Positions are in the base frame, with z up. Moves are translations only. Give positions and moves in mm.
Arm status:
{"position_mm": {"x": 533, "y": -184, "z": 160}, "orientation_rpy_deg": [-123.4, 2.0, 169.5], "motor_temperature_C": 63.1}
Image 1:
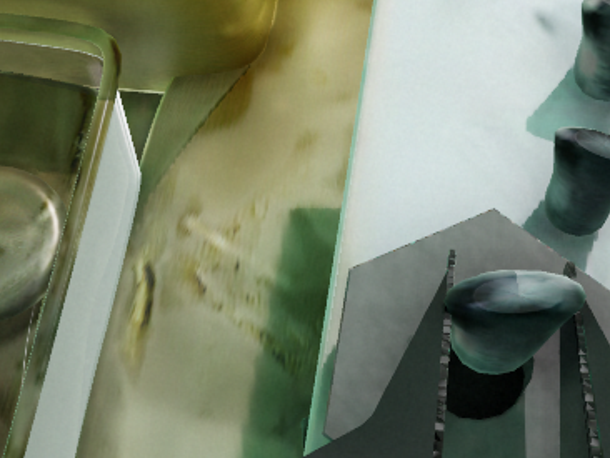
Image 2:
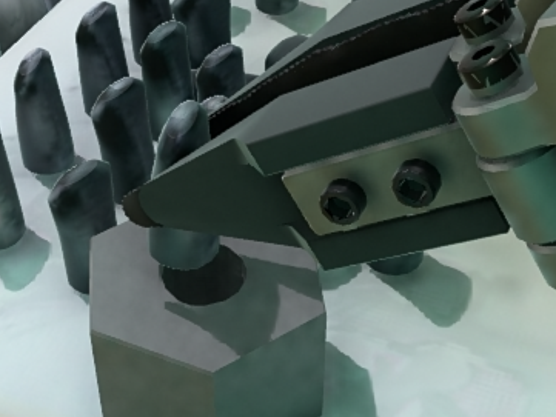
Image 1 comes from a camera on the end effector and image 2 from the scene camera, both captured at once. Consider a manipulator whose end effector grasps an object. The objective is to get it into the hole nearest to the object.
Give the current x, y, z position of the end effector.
{"x": 533, "y": -184, "z": 160}

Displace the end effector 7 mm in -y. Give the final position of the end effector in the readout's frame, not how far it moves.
{"x": 533, "y": -191, "z": 160}
